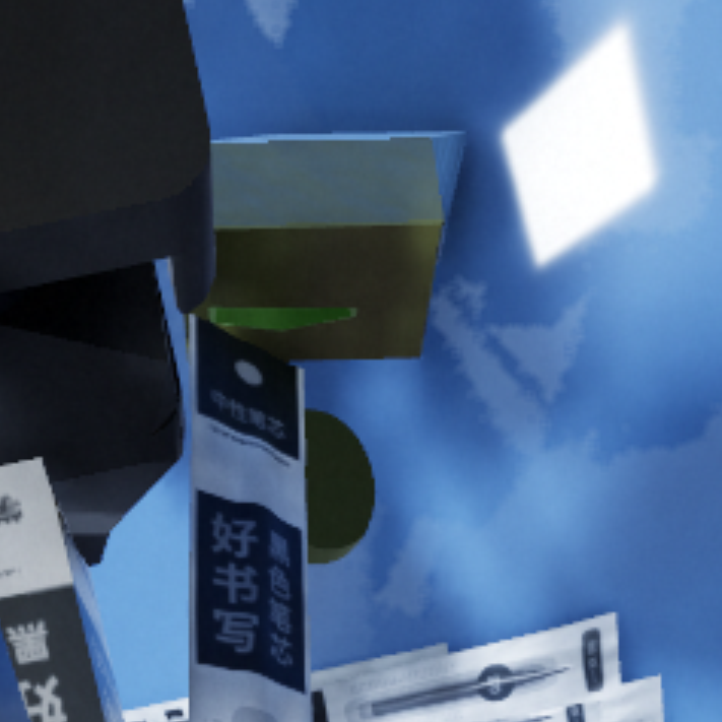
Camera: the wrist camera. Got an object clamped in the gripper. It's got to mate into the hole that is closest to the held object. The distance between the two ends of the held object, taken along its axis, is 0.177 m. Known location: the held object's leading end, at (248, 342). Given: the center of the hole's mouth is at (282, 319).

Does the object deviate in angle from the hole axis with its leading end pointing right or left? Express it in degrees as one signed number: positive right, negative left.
1

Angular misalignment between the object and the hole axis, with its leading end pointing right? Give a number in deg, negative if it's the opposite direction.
1

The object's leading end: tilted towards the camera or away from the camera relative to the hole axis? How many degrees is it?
towards, 6 degrees
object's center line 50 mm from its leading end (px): (250, 551)
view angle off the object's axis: 36 degrees
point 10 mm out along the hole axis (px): (284, 352)
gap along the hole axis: 6.9 mm
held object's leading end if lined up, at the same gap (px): (283, 341)
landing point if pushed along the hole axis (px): (247, 320)
